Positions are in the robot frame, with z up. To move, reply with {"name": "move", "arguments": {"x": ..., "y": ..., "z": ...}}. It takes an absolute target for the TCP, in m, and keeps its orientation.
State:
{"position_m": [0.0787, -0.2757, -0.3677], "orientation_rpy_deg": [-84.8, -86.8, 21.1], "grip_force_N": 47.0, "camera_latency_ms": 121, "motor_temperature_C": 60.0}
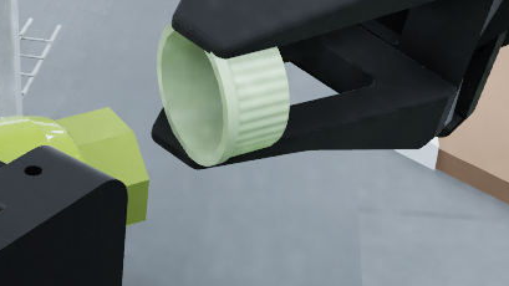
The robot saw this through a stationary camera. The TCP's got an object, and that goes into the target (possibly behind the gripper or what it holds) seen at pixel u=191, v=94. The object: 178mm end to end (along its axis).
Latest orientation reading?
[-84.8, -86.8, 21.1]
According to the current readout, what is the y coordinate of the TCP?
-0.2757 m
